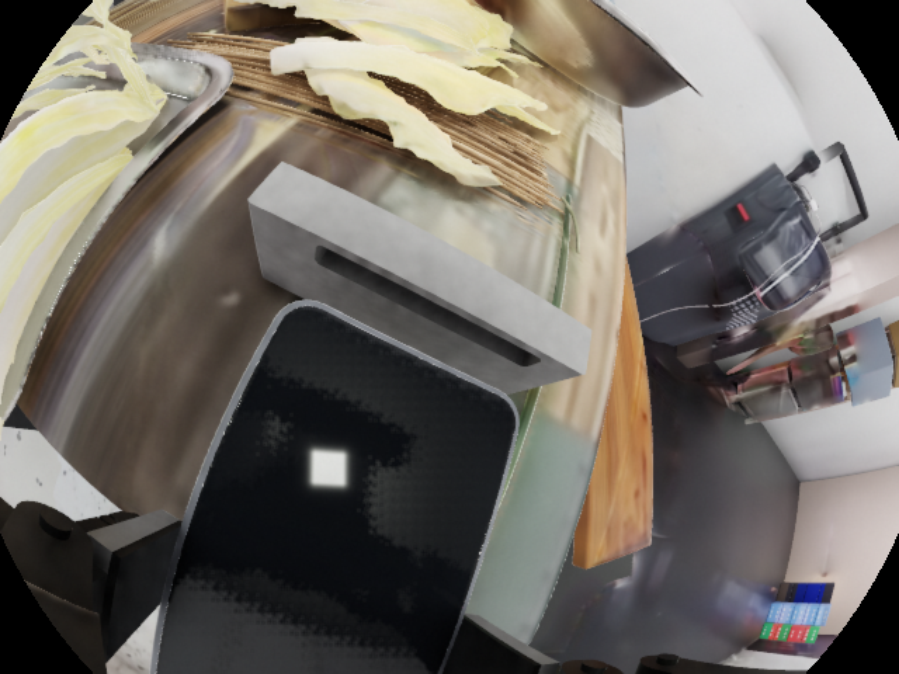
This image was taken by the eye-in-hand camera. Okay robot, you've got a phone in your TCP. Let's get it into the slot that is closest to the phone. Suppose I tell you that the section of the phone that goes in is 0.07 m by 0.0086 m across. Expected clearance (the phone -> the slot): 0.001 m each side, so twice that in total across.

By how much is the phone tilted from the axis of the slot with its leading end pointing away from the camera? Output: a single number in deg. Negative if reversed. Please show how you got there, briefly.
Leading end at [413, 353]
50 mm back along its center line: [342, 539]
If it were straight, that would be at [343, 536]
The difference has a component of 3.5 px toward the camera
At about 0.98 px/mm, that's 3.5 / 0.98 = 3.6 mm
Its back end leans asin(3.6 / 50) = 4° that way, so its leading end points away from the camera
Final answer: 4
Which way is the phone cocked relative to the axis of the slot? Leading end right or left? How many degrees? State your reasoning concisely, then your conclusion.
Leading end at [413, 353]
50 mm back along its center line: [342, 539]
If it were straight, that would be at [343, 536]
The difference has a component of 0.2 px left
At about 4.32 px/mm, that's 0.2 / 4.32 = 0.0 mm
Its back end leans asin(0.0 / 50) = 0° that way
Final answer: 0°
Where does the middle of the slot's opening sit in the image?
[431, 311]
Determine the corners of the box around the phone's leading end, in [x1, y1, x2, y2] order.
[307, 292, 516, 401]
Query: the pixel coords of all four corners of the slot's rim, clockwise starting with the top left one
[316, 242], [544, 360], [524, 367], [314, 262]
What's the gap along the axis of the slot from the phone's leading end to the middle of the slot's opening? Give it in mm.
13.2 mm
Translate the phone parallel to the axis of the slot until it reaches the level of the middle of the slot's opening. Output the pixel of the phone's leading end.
[430, 311]
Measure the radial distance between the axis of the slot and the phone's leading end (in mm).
0.3 mm
